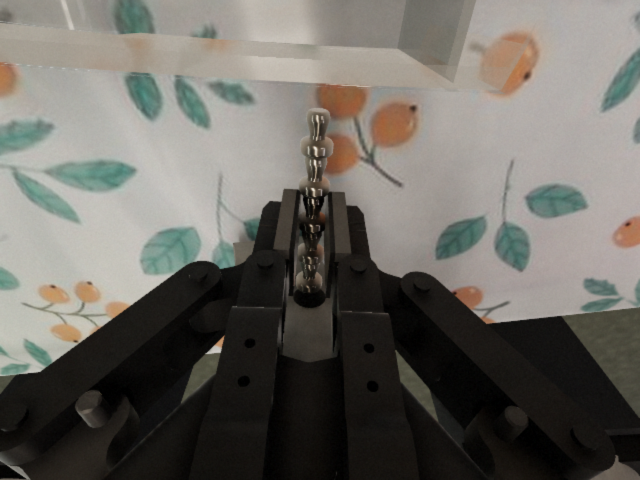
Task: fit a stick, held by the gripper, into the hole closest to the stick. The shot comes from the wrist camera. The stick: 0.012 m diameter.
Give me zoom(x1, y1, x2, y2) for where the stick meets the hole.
zoom(240, 210, 360, 330)
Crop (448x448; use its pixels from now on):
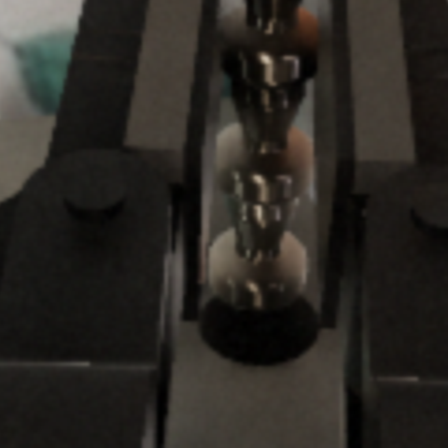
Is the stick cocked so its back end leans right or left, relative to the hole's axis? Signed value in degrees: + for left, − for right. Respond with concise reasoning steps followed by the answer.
Leading end at (256, 285)
30 mm back along its center line: (268, 77)
If it were straight, that would be at (264, 76)
The difference has a component of 3.3 px right
At about 9.04 px/mm, that's 3.3 / 9.04 = 0.4 mm
Its back end leans asin(0.4 / 30) = 1° that way, so its leading end points left
So: -1
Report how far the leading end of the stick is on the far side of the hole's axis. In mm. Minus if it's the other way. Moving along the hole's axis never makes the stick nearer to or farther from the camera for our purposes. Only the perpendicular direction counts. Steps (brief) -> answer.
Leading end at (256, 285), hole at (259, 323)
Gap along the axis ≈ 1.4 mm
Pushed straight in, it lands at (256, 294)
Its miss has a component of 29.2 px away from the camera
Scale that way ≈ 5.47 px/mm
Offset = 29.2 / 5.47 = 5.3 mm
So: 5.3
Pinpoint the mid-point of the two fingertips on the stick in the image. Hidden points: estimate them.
(272, 38)
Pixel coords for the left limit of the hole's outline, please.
(198, 321)
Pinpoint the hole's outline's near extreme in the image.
(257, 365)
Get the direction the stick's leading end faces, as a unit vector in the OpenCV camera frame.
[-0.06, 0.83, 0.55]
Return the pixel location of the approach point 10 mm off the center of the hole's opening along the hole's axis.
(262, 258)
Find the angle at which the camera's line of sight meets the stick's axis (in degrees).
49
